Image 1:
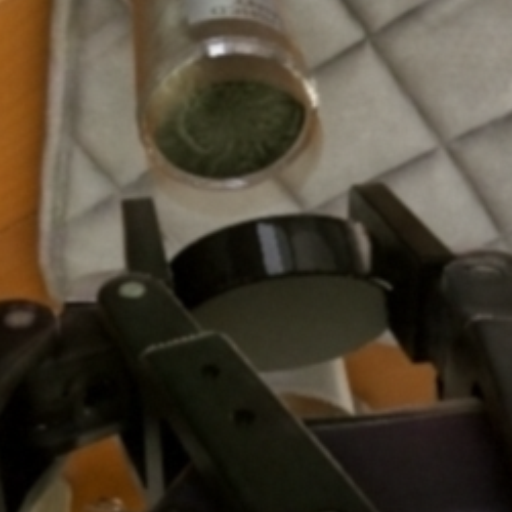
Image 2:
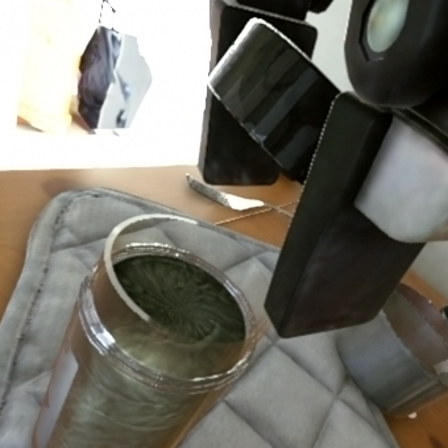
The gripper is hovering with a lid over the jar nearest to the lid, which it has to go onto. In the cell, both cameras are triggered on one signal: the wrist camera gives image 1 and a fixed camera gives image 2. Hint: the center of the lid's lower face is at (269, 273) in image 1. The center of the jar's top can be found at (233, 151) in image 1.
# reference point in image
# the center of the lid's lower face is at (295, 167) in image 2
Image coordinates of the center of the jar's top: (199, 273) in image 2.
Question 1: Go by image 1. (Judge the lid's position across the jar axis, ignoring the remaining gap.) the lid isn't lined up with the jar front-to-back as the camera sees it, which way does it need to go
forward, toward the camera

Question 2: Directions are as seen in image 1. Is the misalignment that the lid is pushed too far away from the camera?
Yes

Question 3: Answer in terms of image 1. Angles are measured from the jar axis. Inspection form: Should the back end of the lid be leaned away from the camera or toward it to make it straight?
The back end should be leaned 15° toward the camera.

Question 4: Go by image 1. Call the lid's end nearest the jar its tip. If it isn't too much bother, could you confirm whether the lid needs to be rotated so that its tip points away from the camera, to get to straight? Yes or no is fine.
Yes
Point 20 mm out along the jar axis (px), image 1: (245, 210)
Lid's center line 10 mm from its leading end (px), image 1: (279, 319)
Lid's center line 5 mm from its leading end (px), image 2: (313, 148)
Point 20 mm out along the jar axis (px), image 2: (241, 202)
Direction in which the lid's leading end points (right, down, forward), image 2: [-0.68, 0.66, 0.34]
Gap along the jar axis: 29.1 mm
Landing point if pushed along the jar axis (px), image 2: (230, 266)
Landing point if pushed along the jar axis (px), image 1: (248, 182)
